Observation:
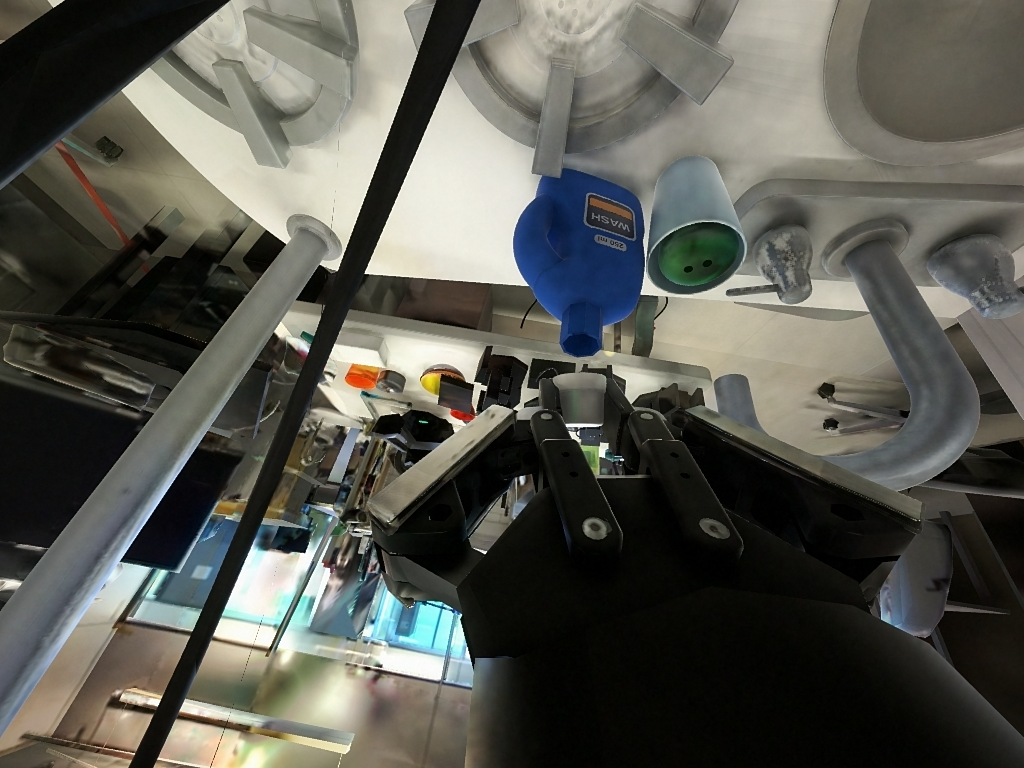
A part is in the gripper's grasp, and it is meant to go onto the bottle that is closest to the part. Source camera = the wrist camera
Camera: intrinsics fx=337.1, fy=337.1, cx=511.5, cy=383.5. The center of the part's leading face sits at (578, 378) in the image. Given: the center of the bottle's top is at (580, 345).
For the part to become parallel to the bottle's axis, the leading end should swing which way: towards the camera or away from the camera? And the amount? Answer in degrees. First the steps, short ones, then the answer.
If it were straight, the part would be seen about 58° from end-on
It's seen about 78° from end-on
Its rear end leans 78 - 58 = 20° away from the camera, so its leading end points towards the camera
Answer: Away, 20°
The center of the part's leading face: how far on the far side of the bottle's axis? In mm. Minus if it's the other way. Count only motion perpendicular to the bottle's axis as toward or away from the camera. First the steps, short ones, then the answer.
Leading end at (578, 378), bottle at (580, 345)
Gap along the axis ≈ 12.1 mm
Pushed straight on, it lands at (580, 357)
Its miss has a component of 12.5 px away from the camera
Scale that way ≈ 1.22 px/mm
Offset = 12.5 / 1.22 = 10.2 mm
Answer: 10.2
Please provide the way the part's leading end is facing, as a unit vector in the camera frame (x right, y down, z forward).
[0.02, -0.98, 0.19]
